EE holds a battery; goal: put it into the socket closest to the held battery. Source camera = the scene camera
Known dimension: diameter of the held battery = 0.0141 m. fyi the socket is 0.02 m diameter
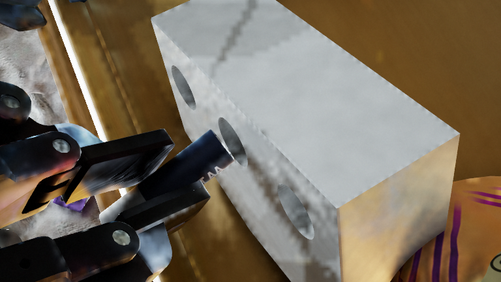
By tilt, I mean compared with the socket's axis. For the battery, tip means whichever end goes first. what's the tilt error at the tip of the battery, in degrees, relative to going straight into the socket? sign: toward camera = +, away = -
+16°

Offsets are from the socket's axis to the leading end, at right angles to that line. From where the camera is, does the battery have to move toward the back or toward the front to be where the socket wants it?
back

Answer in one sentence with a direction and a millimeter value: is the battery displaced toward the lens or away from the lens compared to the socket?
It is displaced 2.1 mm toward the lens.

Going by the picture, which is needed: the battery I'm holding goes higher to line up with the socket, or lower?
lower

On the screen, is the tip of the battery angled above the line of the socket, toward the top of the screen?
Yes
